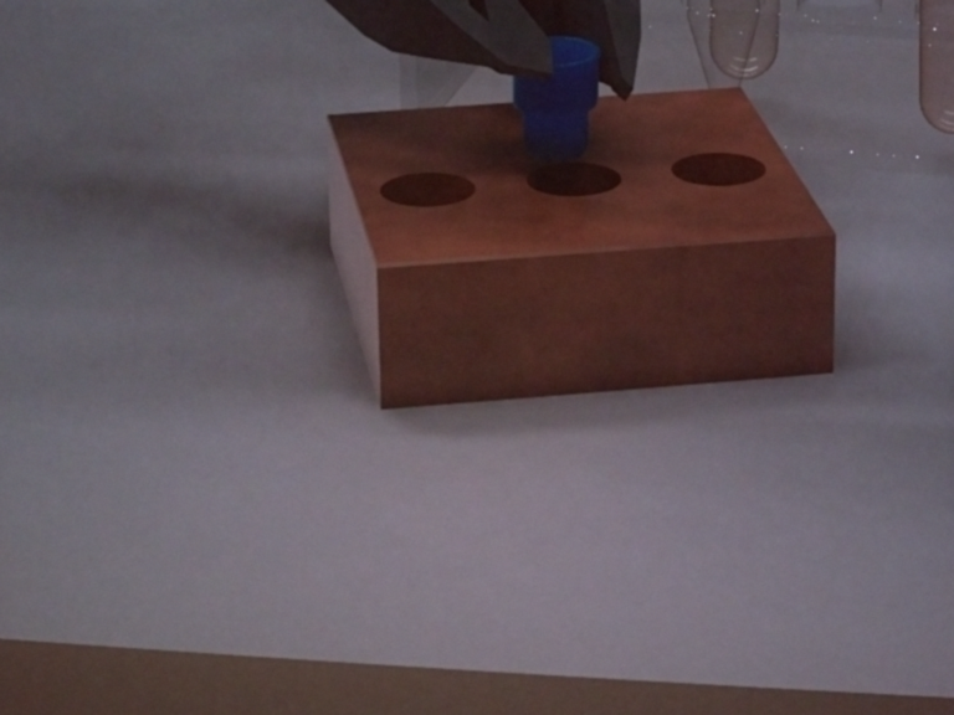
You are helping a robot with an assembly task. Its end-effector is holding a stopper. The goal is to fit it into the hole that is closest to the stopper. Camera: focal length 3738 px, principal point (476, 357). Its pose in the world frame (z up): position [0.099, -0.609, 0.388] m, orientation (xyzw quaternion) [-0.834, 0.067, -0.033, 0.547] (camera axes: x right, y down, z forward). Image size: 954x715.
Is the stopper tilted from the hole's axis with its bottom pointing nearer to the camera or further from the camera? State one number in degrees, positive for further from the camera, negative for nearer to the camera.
1

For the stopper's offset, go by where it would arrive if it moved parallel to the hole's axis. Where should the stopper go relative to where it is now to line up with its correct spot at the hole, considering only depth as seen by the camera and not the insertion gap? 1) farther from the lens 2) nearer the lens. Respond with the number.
2

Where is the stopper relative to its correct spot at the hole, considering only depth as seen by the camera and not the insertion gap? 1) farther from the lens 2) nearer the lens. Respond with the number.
1

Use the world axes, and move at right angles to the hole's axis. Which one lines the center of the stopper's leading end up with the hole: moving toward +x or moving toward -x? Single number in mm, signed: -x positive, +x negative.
-2

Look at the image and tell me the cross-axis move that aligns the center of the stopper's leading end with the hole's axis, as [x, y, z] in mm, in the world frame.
[1.9, -8.1, 0.0]

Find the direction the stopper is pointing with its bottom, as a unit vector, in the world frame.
[0.00, 0.01, -1.00]

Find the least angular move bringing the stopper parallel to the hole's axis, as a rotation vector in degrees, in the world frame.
[-1, 0, 0]

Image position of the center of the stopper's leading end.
(556, 152)

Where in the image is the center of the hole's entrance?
(573, 179)

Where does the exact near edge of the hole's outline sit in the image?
(574, 196)

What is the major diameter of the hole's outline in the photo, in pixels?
95 px

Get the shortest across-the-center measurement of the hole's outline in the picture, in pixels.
34 px

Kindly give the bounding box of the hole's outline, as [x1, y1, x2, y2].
[526, 162, 621, 196]

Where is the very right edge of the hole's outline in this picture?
(621, 178)

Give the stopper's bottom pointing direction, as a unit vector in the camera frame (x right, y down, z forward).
[0.02, 0.91, 0.41]

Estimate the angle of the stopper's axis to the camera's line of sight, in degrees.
69°

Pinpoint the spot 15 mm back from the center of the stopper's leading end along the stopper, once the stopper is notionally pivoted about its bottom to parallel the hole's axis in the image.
(555, 74)

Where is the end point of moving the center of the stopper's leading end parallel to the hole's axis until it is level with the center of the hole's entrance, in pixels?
(556, 164)
